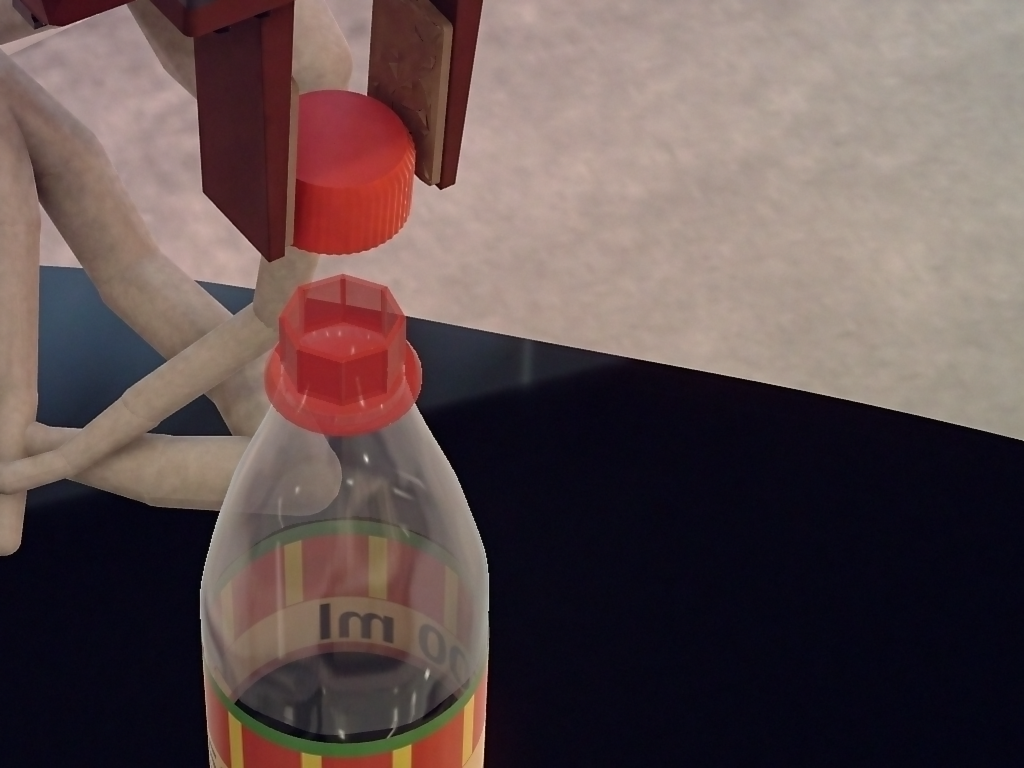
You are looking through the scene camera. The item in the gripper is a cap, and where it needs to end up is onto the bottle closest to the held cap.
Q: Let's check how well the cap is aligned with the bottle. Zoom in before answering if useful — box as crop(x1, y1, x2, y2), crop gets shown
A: crop(100, 70, 510, 480)
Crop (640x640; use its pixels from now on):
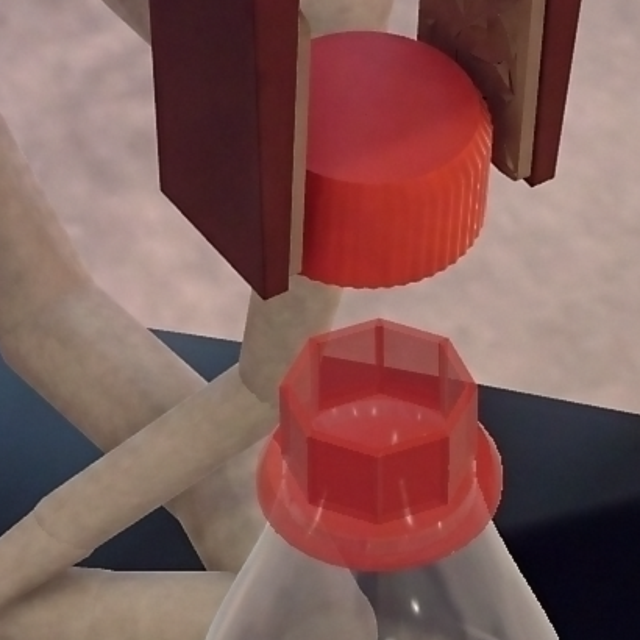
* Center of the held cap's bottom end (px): (362, 202)
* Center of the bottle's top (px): (378, 386)
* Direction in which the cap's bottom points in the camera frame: [-0.08, 0.68, 0.73]
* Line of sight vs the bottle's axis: 45°
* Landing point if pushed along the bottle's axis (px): (365, 372)
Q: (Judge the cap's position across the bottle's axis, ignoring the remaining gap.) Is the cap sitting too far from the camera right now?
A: Yes
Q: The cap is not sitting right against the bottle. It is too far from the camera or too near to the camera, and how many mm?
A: Too far from the camera, by 3 mm.
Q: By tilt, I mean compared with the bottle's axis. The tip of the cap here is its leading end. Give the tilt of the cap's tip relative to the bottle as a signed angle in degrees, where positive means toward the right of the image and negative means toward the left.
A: -3°
